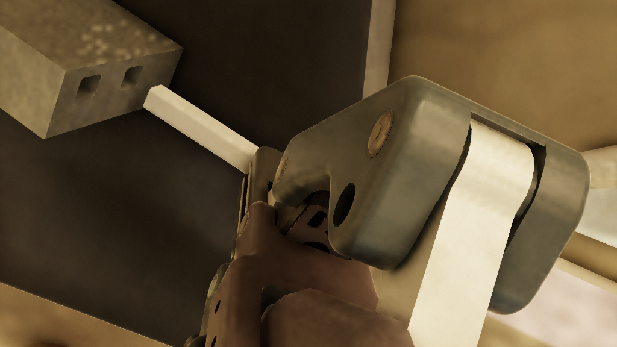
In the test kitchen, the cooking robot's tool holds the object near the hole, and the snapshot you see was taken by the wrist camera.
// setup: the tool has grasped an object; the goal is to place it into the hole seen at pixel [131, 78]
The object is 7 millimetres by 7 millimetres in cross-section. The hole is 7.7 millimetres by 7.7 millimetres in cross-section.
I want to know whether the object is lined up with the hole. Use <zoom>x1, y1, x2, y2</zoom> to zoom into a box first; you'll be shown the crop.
<zoom>110, 30, 260, 180</zoom>
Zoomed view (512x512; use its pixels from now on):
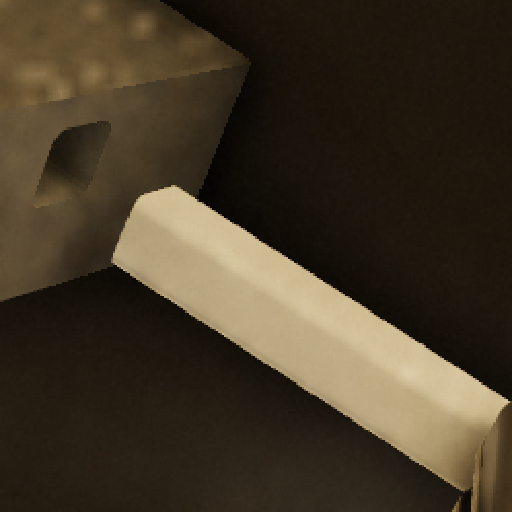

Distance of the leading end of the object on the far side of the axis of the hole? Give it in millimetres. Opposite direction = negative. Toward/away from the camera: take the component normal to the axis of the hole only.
6.4

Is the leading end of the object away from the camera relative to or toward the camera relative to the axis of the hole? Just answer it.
away

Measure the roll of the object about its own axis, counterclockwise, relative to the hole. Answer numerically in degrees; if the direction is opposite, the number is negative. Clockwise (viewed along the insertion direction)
-1.5

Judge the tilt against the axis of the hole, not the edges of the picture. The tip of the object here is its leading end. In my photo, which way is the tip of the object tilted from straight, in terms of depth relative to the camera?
Toward the camera

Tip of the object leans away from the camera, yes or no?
No

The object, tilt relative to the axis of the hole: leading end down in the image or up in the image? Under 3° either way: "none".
none

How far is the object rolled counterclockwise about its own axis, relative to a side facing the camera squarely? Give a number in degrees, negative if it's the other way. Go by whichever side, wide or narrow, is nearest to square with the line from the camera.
26.6

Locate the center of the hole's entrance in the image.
(72, 163)

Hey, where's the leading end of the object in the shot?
(144, 224)

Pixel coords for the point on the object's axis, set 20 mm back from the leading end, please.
(332, 346)

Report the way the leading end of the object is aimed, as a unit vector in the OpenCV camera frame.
[-0.83, -0.54, 0.12]

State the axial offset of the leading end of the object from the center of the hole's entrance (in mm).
5.5

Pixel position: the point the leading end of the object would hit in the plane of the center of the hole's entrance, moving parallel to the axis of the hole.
(96, 191)
